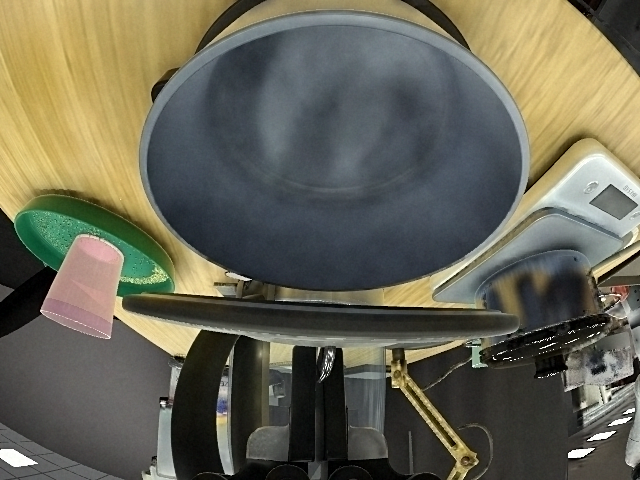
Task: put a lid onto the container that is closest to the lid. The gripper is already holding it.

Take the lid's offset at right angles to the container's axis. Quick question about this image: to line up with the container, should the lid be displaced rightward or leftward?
It should be displaced rightward.
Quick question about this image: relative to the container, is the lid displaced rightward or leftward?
It's displaced leftward.
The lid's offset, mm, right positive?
-4 mm
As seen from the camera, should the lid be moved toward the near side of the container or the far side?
near
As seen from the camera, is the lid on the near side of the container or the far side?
far
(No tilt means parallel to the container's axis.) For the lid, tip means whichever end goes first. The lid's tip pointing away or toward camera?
toward
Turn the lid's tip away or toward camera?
away
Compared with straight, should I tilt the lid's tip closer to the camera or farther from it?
Farther from the camera.
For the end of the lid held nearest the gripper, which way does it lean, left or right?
left
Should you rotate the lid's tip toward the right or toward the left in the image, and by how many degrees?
Toward the left, 2°
